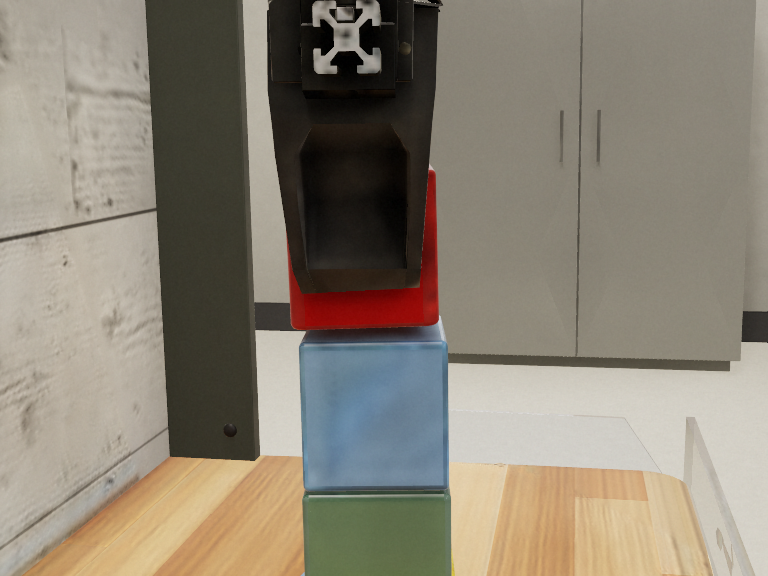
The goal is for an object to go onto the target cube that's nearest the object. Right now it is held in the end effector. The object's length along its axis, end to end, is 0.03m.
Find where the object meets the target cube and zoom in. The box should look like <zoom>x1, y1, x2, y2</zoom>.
<zoom>210, 170, 490, 450</zoom>
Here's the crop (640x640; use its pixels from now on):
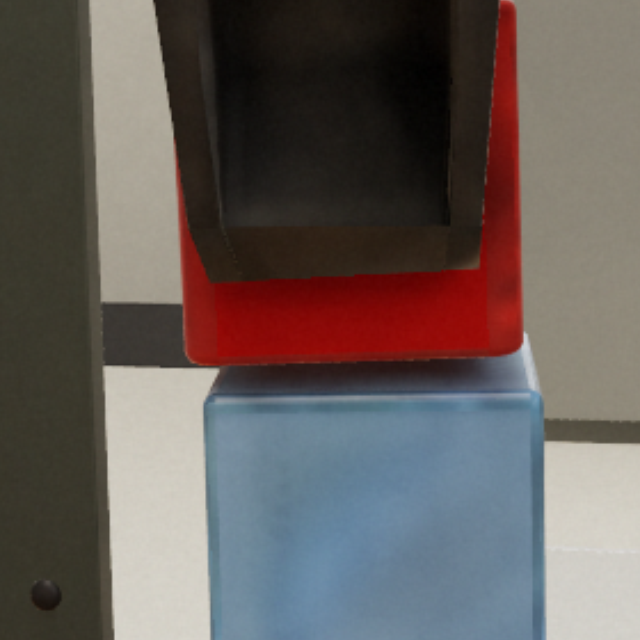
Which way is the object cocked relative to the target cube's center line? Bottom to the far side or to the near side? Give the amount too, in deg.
far side, 1°
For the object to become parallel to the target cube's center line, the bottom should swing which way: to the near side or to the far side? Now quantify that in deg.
near side, 1°
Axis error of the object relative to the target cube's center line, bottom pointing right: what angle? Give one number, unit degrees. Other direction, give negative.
+1
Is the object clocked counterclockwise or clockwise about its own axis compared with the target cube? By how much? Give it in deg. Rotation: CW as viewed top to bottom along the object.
counterclockwise, 1°
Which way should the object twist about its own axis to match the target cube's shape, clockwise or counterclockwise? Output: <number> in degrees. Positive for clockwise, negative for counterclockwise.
+1
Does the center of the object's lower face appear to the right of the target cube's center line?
no
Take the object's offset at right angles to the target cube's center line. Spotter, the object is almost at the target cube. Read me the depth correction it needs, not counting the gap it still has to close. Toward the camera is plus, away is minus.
+2 mm
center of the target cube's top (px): (377,359)
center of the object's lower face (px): (357,326)
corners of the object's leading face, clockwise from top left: (212,299), (510,290), (525,358), (181,369)
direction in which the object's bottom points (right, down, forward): [0.03, 0.98, 0.19]
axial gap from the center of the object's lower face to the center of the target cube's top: 3 mm
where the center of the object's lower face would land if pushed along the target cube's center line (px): (358,355)
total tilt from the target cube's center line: 2°
